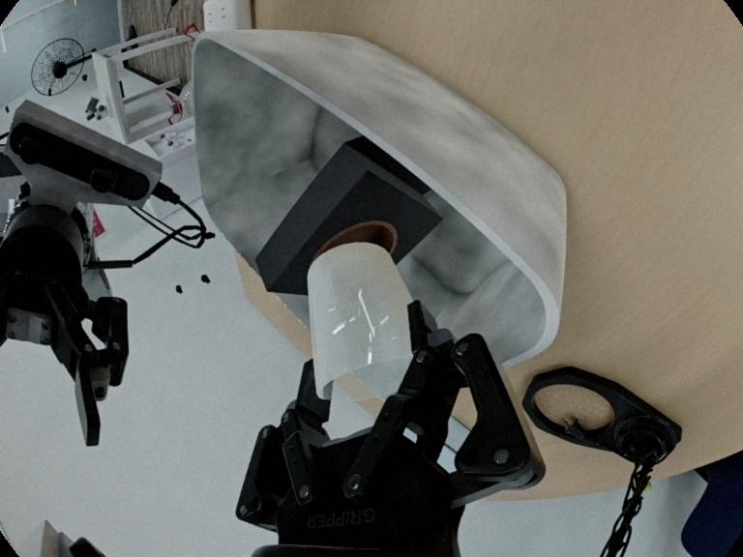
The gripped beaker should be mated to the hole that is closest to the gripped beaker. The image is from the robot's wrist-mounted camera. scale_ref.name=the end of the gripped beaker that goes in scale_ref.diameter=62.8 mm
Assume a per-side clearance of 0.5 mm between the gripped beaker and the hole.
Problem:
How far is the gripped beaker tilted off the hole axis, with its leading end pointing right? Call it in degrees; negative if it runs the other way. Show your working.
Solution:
Leading end at (350, 272)
50 mm back along its center line: (367, 335)
If it were straight, that would be at (385, 331)
The difference has a component of 16.9 px left
At about 1.61 px/mm, that's 16.9 / 1.61 = 10.5 mm
Its rear end leans asin(10.5 / 50) = 12° that way, so its leading end points right
Answer: 12
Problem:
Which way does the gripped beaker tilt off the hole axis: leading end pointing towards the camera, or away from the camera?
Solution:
away
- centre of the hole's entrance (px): (354, 257)
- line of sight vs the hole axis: 59°
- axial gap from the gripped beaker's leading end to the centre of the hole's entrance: 9.2 mm
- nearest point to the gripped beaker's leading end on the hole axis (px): (360, 267)
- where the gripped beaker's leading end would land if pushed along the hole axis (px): (344, 262)
